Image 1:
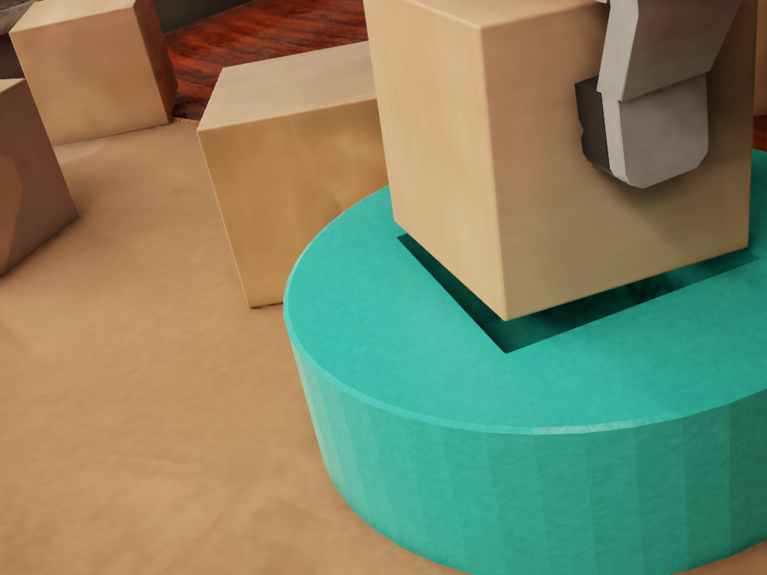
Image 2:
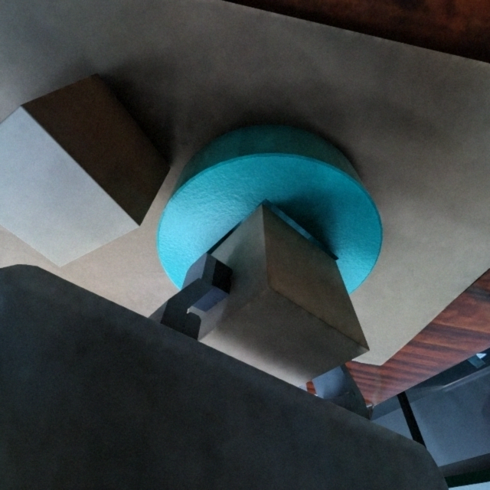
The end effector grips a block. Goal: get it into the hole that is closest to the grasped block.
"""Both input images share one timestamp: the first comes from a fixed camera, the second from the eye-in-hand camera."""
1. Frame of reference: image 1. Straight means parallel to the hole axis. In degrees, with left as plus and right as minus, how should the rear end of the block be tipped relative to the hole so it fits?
+3°

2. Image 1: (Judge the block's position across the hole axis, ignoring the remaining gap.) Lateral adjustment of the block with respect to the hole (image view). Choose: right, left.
Right

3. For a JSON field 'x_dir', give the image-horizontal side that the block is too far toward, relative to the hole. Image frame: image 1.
left

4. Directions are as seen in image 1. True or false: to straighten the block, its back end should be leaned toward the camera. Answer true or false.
true
